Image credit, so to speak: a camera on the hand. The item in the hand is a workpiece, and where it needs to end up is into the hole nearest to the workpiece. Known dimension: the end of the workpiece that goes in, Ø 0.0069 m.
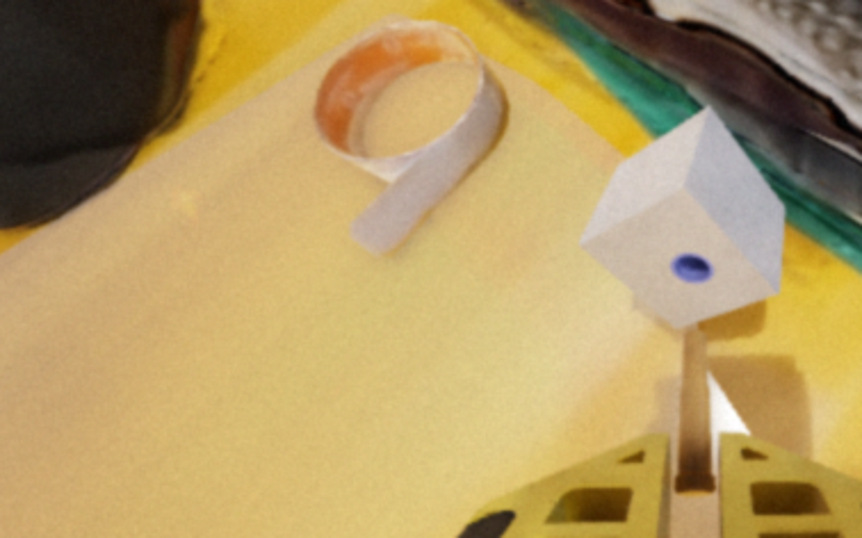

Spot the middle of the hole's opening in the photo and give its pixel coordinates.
(692,268)
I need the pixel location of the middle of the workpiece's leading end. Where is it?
(694,333)
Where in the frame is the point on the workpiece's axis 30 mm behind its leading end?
(694,466)
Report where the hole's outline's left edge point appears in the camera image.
(674,264)
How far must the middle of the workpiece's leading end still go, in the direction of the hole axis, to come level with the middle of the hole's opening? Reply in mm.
20.8 mm
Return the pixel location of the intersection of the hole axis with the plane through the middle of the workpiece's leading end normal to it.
(676,330)
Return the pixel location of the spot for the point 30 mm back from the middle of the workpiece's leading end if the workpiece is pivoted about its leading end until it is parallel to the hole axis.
(668,457)
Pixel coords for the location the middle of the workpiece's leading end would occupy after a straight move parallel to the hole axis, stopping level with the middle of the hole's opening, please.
(707,271)
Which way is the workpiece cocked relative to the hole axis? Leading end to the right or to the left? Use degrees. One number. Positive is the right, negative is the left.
-11
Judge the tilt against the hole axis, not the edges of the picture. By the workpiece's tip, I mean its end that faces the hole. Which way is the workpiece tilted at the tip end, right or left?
Left
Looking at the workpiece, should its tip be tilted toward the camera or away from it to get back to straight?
away
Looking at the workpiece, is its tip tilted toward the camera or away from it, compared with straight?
toward
